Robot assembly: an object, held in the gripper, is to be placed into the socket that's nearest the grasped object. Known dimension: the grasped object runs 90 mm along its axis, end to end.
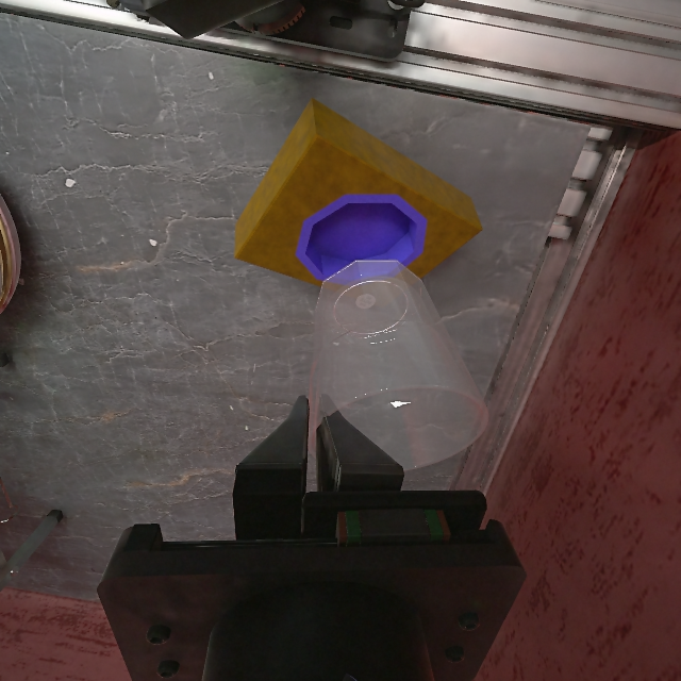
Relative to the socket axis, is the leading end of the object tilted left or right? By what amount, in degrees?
Left, 1°

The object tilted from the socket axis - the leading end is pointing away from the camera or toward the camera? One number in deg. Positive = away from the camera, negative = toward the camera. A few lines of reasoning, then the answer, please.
If it were straight, the object would be seen about 56° from end-on
It's seen about 45° from end-on
Its tail end leans 56 - 45 = 11° toward the camera, so its leading end points away from the camera
Answer: 11

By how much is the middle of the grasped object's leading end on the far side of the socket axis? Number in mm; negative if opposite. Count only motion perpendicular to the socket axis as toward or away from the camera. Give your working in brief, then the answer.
Leading end at [369, 300], socket at [361, 245]
Gap along the axis ≈ 39.4 mm
Pushed straight in, it lands at [360, 250]
Its miss has a component of 4.4 px away from the camera
Scale that way ≈ 1.06 px/mm
Offset = 4.4 / 1.06 = 4.2 mm
Answer: 4.2
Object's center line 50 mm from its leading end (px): [382, 366]
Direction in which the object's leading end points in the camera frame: [-0.10, -0.76, 0.65]
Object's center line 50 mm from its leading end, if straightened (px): [382, 376]
